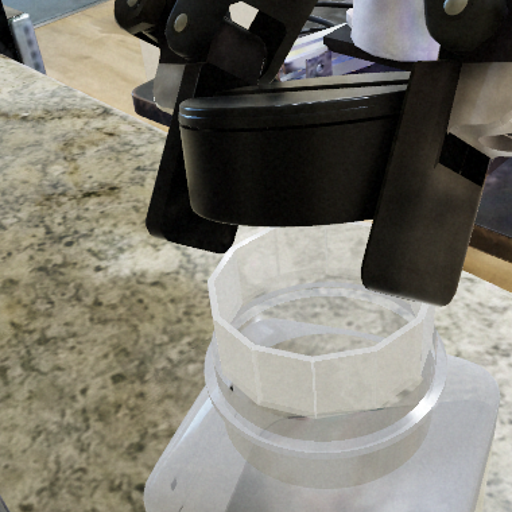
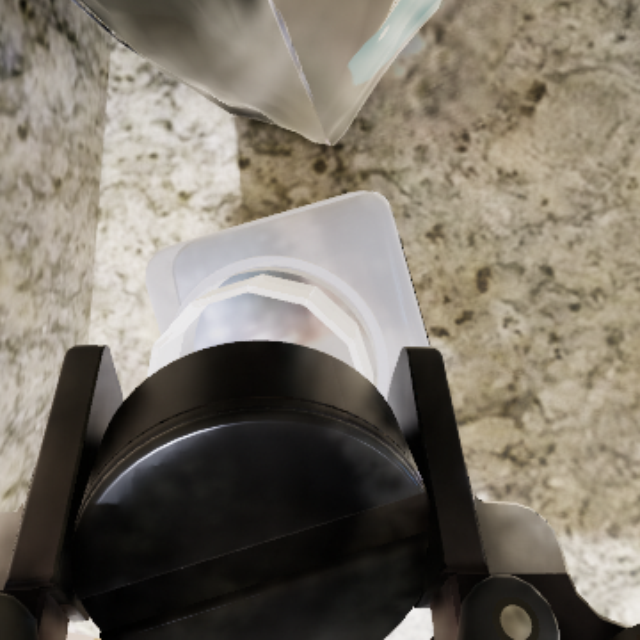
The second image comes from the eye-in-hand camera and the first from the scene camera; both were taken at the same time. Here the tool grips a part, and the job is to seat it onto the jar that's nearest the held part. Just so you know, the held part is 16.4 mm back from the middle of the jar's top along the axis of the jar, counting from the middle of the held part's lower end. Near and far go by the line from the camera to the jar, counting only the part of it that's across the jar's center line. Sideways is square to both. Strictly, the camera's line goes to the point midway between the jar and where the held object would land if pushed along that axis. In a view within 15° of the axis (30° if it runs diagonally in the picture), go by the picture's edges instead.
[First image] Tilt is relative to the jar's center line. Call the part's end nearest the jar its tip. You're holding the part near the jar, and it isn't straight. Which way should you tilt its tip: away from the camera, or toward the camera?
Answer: away
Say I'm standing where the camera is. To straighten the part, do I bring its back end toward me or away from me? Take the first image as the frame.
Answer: Toward
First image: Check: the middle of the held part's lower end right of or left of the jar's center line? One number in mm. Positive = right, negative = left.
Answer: 2
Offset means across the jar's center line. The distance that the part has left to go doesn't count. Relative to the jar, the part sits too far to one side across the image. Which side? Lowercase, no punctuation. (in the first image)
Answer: right
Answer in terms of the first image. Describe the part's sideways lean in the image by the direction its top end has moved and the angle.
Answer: Left, 2°
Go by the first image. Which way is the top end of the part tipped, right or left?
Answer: It's tipped left.
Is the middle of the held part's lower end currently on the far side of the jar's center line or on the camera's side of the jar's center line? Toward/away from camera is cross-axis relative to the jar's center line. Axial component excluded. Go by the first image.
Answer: far side
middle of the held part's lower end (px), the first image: [323, 193]
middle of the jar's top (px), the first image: [319, 281]
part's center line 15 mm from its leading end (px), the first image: [317, 116]
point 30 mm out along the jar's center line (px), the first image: [313, 152]
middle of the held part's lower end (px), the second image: [254, 472]
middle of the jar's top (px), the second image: [254, 401]
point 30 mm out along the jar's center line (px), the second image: [212, 467]
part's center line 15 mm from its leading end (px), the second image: [257, 540]
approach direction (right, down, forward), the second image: [0.12, -0.10, 0.99]
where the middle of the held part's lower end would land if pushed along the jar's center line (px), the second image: [272, 435]
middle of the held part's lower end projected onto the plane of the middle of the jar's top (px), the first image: [325, 258]
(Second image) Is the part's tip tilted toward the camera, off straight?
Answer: Yes.
